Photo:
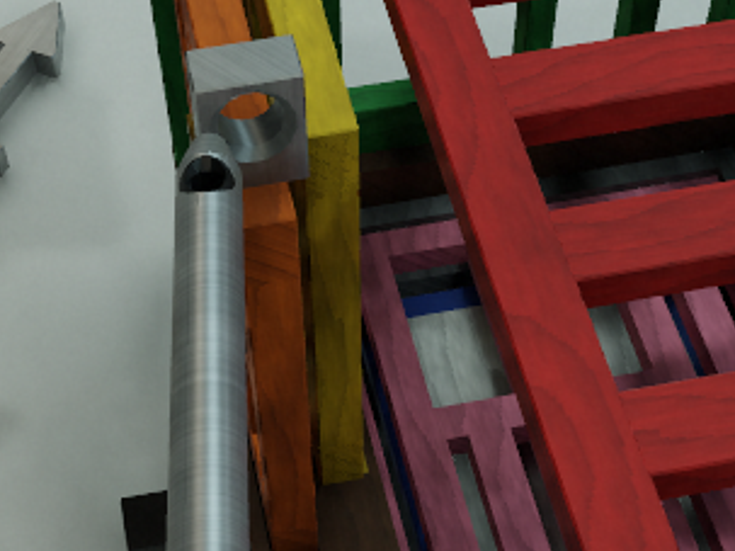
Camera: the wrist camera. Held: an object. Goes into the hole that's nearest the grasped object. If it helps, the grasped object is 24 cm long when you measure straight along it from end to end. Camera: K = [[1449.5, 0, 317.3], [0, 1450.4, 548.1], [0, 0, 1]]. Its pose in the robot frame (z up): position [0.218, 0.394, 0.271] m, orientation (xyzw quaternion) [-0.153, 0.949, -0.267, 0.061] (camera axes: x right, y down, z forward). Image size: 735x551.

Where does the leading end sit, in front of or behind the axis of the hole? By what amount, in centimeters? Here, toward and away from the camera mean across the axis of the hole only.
in front, 0.5 cm
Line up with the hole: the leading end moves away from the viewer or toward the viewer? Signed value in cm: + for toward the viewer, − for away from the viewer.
-0.5
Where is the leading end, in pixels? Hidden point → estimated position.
(209, 146)
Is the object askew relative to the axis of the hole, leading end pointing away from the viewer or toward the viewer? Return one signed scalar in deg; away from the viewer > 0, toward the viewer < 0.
5.4
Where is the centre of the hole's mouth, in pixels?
(253, 127)
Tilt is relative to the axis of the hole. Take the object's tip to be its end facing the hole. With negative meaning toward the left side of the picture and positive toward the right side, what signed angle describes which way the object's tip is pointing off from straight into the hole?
+7.7°
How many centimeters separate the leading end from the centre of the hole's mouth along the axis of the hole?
0.7 cm
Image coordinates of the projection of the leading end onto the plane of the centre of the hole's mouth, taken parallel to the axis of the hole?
(200, 106)
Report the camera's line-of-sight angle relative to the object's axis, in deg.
37.6 degrees
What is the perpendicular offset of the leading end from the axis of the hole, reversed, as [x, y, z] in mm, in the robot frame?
[-5.5, -3.1, -4.6]
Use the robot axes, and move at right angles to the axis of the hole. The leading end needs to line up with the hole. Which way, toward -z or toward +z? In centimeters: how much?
-z, 0.5 cm
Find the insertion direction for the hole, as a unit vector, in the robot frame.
[0.49, -0.87, -0.01]
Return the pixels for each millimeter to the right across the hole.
7.8
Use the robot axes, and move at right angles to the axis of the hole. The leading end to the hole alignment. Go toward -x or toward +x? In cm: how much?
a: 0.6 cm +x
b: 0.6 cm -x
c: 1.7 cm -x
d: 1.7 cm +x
b
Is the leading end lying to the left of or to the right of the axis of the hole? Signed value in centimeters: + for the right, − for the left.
-0.6
